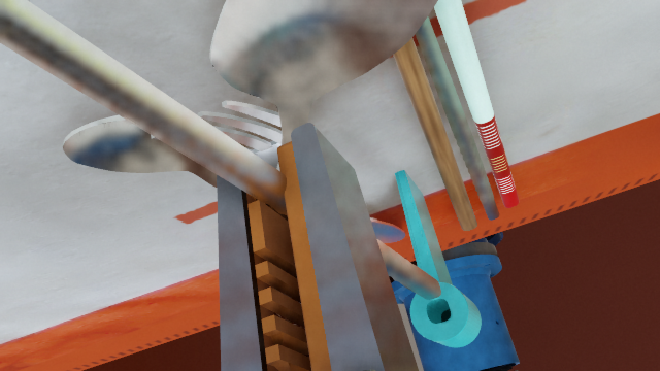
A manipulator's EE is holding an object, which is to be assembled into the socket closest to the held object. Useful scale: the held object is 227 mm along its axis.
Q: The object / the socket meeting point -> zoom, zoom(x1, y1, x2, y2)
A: zoom(380, 240, 490, 350)
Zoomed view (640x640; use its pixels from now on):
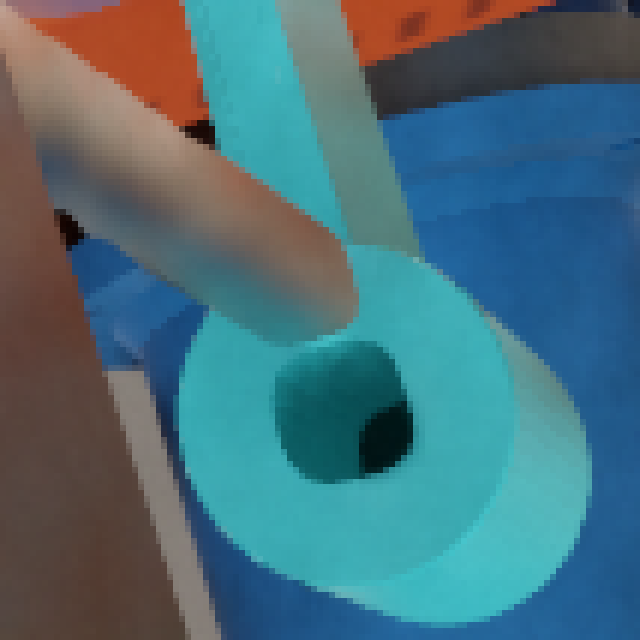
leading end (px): [305, 290]
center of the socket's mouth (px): [342, 411]
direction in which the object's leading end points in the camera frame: [0.39, 0.31, 0.87]
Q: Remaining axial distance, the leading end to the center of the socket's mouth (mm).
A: Hard to tell from nearly end-on: roughly 11 to 32 mm. A side view would settle it.
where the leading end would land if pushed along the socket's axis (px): [388, 350]
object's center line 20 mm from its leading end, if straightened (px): [210, 221]
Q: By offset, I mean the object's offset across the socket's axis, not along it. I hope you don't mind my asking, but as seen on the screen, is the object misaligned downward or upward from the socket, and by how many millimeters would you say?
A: Upward, 3.1 mm
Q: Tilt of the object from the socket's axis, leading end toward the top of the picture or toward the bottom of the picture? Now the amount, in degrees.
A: 0.9° down
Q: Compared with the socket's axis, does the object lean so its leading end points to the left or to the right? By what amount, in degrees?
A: 2.5° right
